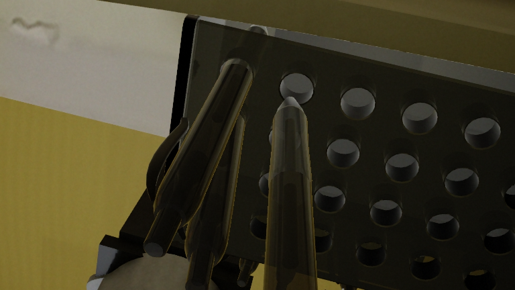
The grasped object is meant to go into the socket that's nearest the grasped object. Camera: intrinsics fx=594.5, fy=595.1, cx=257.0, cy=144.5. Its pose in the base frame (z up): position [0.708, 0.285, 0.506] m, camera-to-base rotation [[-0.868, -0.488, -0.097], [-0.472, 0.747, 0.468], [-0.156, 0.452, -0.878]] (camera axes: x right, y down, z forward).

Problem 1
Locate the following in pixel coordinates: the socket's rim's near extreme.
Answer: (300, 73)
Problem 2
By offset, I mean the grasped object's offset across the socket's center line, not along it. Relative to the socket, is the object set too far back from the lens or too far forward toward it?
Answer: Too far back from the lens, 4.1 mm.
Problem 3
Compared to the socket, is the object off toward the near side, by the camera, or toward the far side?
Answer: Toward the far side, 4.1 mm.
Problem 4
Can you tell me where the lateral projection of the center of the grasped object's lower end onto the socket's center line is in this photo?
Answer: (296, 90)
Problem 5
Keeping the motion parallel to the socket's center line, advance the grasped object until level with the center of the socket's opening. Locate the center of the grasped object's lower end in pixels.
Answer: (290, 99)
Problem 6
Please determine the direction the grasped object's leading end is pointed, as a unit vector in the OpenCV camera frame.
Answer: [0.05, -0.46, 0.89]
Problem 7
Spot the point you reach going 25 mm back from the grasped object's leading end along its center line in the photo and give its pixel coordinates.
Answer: (290, 134)
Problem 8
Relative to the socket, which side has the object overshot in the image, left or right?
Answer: Left
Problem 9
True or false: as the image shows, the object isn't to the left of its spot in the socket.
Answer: False
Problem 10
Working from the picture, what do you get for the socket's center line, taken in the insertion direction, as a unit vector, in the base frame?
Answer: [0.00, 0.00, -1.00]
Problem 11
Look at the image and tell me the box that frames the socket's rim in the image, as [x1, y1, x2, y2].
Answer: [280, 73, 313, 104]
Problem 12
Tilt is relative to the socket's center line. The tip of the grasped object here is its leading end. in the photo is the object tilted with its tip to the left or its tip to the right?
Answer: left
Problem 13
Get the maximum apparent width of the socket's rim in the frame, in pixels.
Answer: 33
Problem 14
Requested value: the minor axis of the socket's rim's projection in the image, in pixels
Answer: 31
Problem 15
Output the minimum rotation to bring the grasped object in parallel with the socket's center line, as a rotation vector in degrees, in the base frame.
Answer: [-3, 6, 0]
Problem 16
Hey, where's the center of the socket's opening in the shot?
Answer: (296, 89)
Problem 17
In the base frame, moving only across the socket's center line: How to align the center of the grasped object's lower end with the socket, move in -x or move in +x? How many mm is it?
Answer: 0.1 mm +x
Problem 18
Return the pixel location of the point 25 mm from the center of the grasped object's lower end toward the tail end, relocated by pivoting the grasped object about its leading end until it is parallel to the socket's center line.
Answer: (280, 133)
